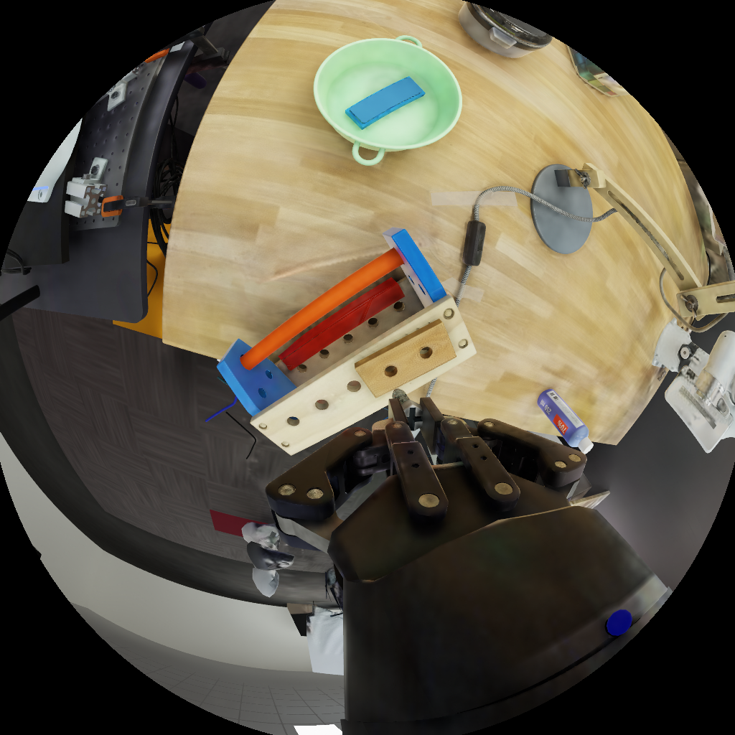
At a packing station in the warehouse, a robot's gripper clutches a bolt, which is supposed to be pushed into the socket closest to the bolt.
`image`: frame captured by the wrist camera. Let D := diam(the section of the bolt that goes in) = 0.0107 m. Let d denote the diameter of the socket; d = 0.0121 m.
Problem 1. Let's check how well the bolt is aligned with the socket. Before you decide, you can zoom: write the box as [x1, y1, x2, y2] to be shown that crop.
[340, 340, 440, 440]
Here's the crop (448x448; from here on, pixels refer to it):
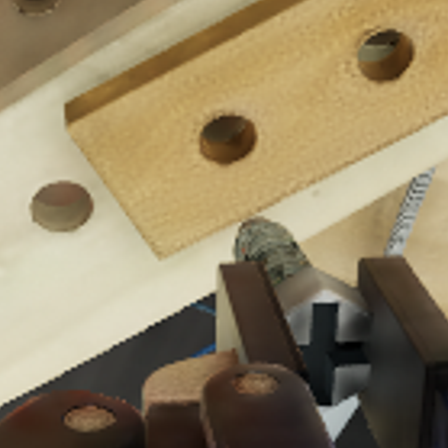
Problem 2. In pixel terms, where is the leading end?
(256, 234)
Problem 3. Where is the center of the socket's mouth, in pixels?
(228, 140)
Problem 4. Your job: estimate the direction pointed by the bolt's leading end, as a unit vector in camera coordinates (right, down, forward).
[-0.08, -0.24, 0.97]
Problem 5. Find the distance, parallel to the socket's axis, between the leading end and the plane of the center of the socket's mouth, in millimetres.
35.2 mm
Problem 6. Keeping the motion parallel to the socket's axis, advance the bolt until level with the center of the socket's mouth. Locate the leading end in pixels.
(222, 129)
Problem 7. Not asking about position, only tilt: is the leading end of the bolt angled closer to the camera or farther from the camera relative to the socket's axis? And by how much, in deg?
Farther, 17.7°
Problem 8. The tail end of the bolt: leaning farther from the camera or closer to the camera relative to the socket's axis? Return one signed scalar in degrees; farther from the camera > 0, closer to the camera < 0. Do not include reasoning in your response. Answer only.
-17.7
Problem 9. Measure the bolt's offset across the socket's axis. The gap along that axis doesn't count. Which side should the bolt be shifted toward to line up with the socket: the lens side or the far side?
the far side
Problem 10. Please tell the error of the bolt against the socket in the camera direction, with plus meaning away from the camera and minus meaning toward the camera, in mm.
-2.9 mm
